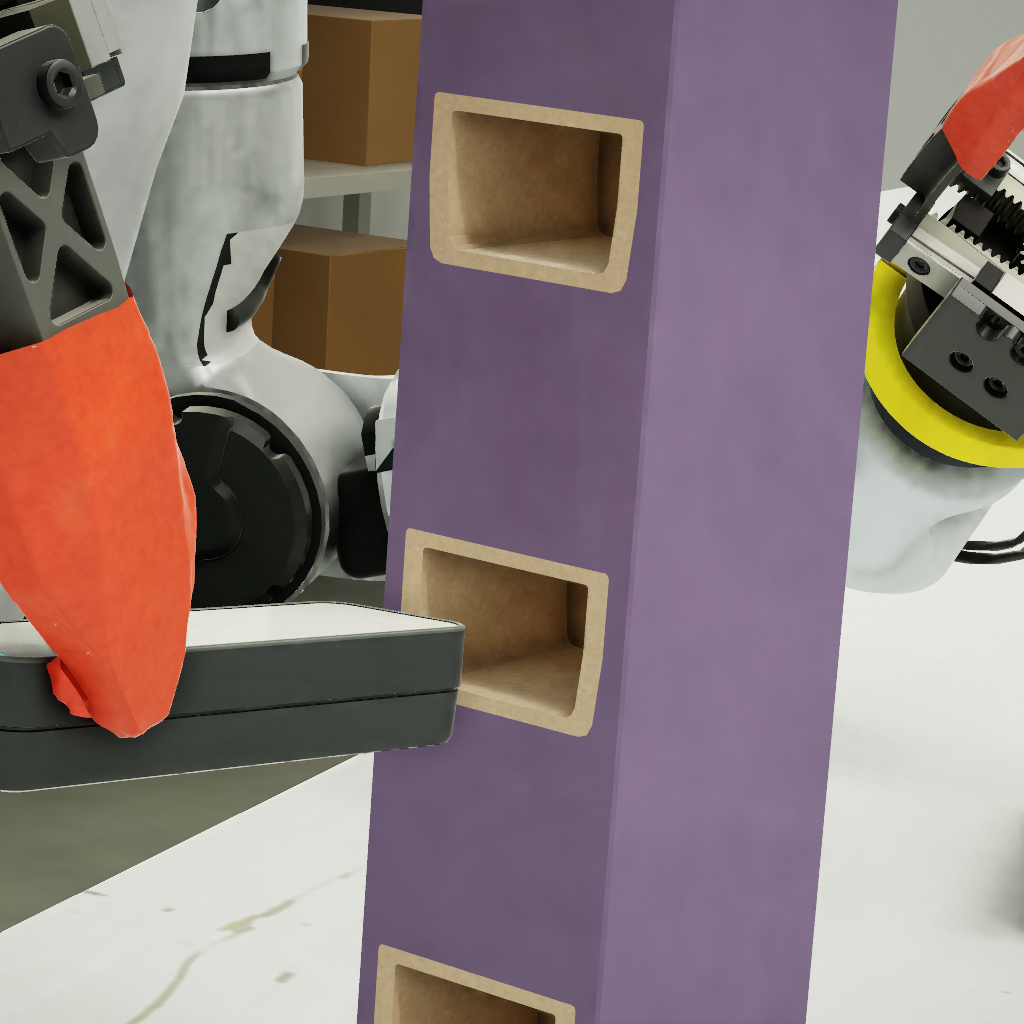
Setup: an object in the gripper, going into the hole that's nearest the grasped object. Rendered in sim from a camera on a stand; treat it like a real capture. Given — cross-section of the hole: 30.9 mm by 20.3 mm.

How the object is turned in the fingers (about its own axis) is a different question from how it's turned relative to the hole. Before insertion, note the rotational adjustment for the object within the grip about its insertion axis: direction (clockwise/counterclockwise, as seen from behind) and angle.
Counterclockwise, 10°
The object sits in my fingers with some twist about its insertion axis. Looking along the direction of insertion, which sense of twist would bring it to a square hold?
Counterclockwise
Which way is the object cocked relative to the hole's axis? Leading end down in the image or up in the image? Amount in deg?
5° down
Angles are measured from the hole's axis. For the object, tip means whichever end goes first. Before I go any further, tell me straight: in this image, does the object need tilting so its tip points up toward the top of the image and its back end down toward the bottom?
Yes
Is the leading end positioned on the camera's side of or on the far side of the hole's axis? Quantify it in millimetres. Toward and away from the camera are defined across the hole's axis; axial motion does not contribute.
0 mm
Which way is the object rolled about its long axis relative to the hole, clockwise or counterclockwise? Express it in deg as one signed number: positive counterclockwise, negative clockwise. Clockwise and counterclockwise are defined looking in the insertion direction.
4
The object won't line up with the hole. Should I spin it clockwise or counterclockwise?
Spin it 4° clockwise.
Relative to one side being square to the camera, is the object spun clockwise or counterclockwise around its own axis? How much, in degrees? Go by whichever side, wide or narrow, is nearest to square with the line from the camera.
12° clockwise
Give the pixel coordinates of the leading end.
(401, 670)
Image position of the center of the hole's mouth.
(499, 632)
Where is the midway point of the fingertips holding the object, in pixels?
(50, 733)
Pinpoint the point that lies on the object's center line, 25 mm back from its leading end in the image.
(282, 680)
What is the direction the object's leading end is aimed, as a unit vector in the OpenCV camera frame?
[0.63, -0.02, 0.78]
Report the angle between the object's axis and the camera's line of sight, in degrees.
41
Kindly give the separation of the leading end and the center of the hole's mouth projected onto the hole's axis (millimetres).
24
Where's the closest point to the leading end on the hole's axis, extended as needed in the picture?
(397, 656)
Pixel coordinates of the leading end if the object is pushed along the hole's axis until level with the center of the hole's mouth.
(503, 646)
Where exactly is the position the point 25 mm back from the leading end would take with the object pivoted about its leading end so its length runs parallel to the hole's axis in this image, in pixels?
(285, 697)
